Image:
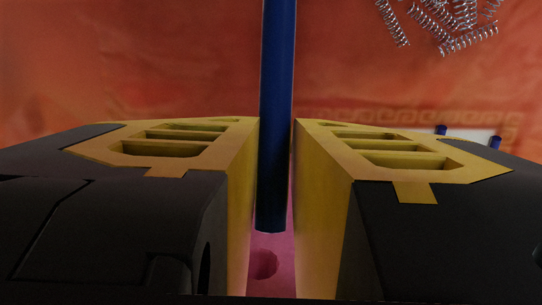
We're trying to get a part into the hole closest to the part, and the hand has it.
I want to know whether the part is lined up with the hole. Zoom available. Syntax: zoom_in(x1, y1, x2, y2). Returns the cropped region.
zoom_in(140, 35, 410, 305)
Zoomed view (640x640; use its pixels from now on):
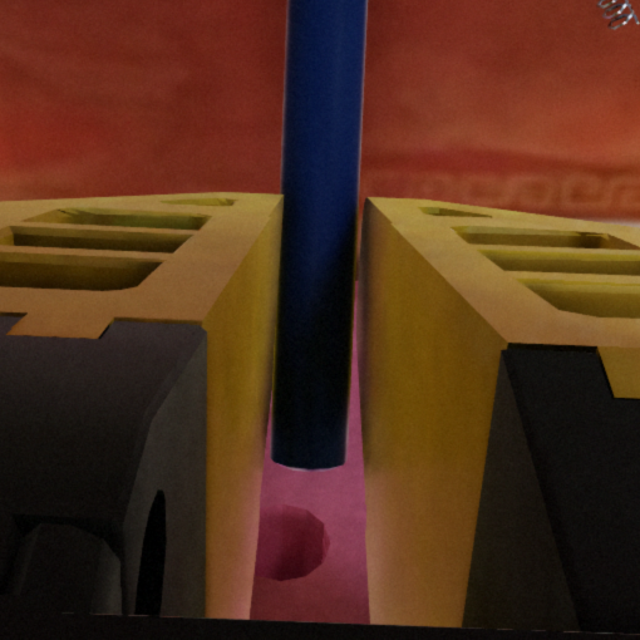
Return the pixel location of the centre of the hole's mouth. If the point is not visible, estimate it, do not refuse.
(281, 541)
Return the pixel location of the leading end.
(308, 464)
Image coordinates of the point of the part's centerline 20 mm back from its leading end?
(317, 242)
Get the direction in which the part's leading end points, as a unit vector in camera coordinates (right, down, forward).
[-0.04, 0.99, 0.11]
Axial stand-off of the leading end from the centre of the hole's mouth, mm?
24.4 mm
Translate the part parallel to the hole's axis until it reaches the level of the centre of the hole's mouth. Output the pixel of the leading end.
(301, 628)
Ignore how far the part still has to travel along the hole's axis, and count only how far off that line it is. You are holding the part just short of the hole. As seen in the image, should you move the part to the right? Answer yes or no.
No
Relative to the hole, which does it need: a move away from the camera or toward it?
away
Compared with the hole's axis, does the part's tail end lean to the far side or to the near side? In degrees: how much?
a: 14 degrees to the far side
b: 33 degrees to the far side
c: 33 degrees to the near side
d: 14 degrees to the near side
b
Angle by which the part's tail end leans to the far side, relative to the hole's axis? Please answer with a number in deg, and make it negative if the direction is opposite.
33
